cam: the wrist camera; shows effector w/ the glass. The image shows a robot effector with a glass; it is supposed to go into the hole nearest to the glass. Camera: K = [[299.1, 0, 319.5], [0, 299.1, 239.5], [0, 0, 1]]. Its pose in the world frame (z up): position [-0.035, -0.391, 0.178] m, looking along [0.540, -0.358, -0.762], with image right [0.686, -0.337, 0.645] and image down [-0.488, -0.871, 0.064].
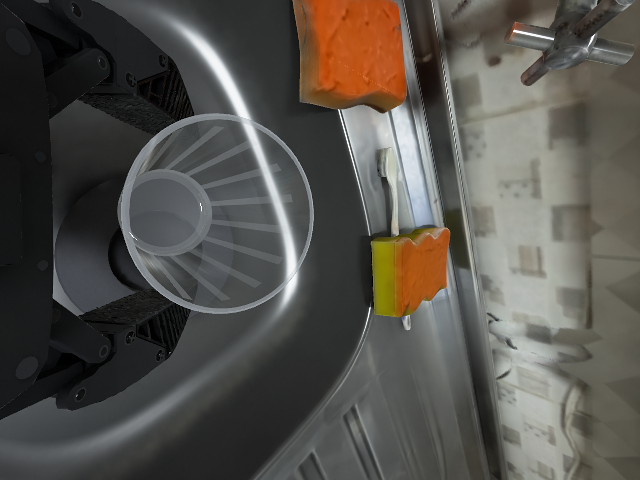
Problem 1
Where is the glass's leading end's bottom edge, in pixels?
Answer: (166, 251)
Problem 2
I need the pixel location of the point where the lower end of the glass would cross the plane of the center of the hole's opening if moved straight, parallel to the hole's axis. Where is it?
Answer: (165, 213)
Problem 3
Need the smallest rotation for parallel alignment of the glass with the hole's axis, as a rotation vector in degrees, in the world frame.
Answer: [-1, 0, 0]
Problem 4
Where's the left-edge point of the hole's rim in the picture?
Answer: (108, 256)
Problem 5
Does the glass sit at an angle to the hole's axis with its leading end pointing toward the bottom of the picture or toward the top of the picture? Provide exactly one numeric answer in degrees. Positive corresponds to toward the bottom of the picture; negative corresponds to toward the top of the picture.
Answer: -1
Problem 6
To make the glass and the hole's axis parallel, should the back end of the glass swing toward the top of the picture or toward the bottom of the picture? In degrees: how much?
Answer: up, 1°
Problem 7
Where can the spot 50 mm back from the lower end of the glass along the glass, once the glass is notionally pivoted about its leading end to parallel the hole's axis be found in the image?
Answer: (184, 212)
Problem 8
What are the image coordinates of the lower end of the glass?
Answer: (165, 213)
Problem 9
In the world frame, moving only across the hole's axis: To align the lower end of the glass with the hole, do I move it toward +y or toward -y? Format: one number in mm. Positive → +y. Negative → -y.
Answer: -25.7
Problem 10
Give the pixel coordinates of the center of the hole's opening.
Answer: (159, 252)
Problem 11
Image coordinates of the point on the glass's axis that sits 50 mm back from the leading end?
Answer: (184, 214)
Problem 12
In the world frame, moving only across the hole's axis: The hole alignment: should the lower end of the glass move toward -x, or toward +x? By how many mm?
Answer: -x, 18.3 mm
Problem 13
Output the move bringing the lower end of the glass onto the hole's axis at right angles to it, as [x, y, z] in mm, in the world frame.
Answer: [-18.3, -25.7, 0.0]
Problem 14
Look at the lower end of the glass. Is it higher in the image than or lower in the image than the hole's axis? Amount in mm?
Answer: higher, 31.1 mm
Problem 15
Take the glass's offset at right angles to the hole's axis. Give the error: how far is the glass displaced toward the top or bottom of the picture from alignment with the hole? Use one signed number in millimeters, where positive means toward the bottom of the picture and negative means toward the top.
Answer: -31.1 mm
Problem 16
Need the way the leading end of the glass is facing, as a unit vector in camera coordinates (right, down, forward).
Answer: [-0.65, -0.08, 0.76]
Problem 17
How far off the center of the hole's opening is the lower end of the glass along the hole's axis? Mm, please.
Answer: Can't tell exactly from nearly end-on: probably 0 to 13 mm. A look from the side would settle it.
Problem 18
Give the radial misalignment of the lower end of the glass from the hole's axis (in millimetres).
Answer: 31.5 mm
